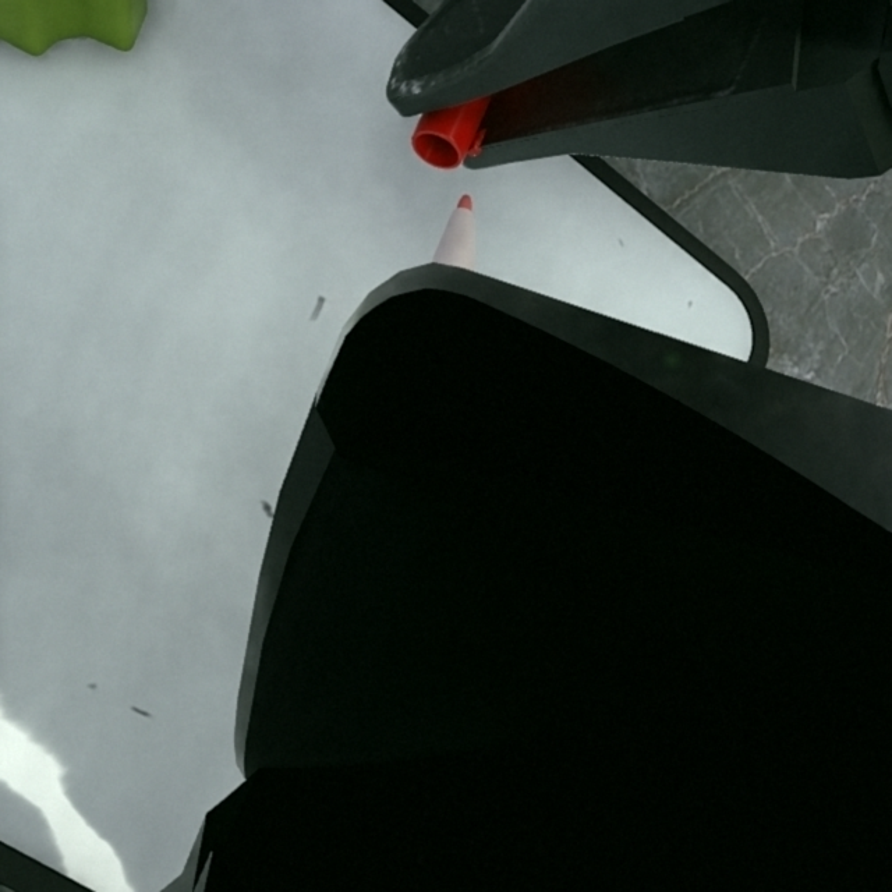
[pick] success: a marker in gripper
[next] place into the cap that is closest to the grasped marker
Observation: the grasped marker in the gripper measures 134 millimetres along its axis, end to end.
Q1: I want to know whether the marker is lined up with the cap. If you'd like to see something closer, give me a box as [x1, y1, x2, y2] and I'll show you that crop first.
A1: [360, 80, 590, 310]
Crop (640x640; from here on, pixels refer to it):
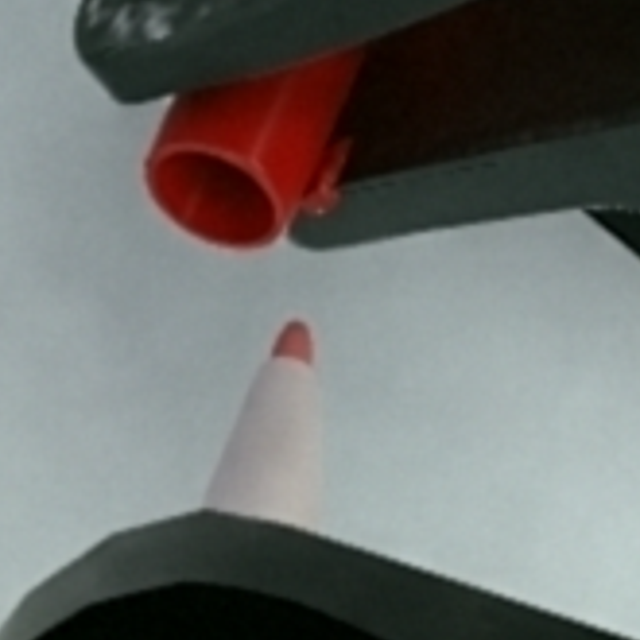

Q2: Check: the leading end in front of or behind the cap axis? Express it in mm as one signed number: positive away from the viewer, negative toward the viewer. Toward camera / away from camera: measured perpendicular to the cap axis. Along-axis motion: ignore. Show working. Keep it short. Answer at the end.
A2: Leading end at [298, 323], cap at [214, 198]
Gap along the axis ≈ 5.4 mm
Pushed straight in, it lands at [325, 259]
Its miss has a component of 6.6 px away from the viewer
Scale that way ≈ 8.77 px/mm
Offset = 6.6 / 8.77 = 0.8 mm
So: 0.8

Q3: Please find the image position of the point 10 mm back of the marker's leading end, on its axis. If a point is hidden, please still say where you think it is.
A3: [274, 449]

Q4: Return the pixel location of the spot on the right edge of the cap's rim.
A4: [274, 227]

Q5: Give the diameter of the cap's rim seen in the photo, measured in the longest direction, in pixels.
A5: 133

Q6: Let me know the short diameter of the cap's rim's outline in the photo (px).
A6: 78

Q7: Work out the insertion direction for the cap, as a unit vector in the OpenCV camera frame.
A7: [0.35, -0.90, 0.27]

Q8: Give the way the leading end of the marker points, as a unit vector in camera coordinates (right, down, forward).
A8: [0.17, -0.93, 0.32]
